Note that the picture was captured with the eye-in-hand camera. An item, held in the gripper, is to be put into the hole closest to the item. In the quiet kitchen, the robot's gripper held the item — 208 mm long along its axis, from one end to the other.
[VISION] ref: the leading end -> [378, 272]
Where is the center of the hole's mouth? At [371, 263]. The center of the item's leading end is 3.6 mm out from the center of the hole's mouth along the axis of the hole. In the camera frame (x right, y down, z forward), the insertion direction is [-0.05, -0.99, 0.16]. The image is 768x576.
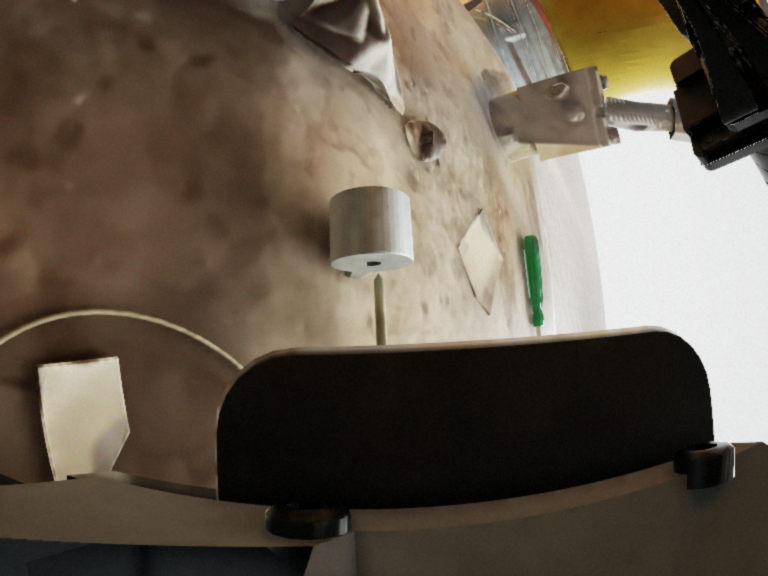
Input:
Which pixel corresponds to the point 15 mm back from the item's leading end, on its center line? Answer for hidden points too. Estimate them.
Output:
[380, 312]

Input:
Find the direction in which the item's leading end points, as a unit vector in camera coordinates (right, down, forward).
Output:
[-0.05, -0.96, 0.29]

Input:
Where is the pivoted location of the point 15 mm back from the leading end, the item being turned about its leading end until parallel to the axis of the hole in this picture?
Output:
[380, 313]

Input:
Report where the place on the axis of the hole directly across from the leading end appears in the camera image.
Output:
[372, 273]

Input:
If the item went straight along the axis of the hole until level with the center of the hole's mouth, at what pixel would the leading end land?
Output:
[378, 263]

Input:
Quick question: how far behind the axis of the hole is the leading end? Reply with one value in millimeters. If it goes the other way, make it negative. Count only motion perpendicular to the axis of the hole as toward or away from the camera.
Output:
0.2

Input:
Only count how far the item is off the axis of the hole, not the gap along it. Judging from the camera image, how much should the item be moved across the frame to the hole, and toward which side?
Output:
2.3 mm toward the left

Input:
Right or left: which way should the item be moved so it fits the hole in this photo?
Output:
left

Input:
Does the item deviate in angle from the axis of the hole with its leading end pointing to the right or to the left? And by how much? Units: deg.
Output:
0.0°

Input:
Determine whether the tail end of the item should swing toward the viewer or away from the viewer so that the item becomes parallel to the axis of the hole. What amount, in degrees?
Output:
7.7° away

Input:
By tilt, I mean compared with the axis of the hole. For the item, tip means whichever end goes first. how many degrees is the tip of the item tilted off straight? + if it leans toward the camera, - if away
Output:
-7.7°

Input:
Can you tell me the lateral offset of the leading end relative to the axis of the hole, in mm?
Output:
2.3
